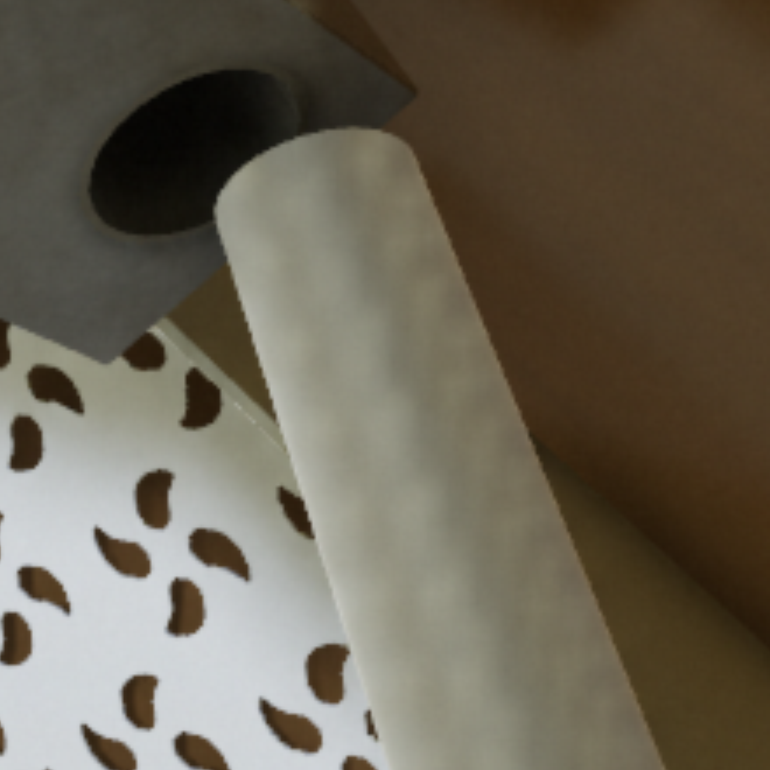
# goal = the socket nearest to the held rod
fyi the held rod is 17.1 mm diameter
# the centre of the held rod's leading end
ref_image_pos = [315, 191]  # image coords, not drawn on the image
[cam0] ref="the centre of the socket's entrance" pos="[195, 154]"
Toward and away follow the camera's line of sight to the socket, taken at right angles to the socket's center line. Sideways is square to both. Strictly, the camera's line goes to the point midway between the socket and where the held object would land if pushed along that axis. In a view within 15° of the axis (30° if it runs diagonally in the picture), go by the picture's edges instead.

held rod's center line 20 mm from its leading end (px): [393, 407]
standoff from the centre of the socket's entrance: 4.8 mm
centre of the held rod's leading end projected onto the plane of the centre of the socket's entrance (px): [289, 150]
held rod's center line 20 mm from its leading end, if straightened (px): [439, 380]

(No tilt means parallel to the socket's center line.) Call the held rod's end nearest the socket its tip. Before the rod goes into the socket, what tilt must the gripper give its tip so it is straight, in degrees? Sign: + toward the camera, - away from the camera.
-2°

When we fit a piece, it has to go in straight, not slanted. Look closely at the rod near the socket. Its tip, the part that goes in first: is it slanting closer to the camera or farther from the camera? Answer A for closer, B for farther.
A

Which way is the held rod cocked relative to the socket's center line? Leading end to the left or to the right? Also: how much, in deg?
12° right

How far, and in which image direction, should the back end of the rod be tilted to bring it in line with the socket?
12° to the right

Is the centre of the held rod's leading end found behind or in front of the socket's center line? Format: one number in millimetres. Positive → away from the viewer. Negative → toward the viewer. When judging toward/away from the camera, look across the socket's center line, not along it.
+6.4

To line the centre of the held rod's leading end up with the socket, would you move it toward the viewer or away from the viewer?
toward

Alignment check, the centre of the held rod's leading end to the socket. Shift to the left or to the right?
left

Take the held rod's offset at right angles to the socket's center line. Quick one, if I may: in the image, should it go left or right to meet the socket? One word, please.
left
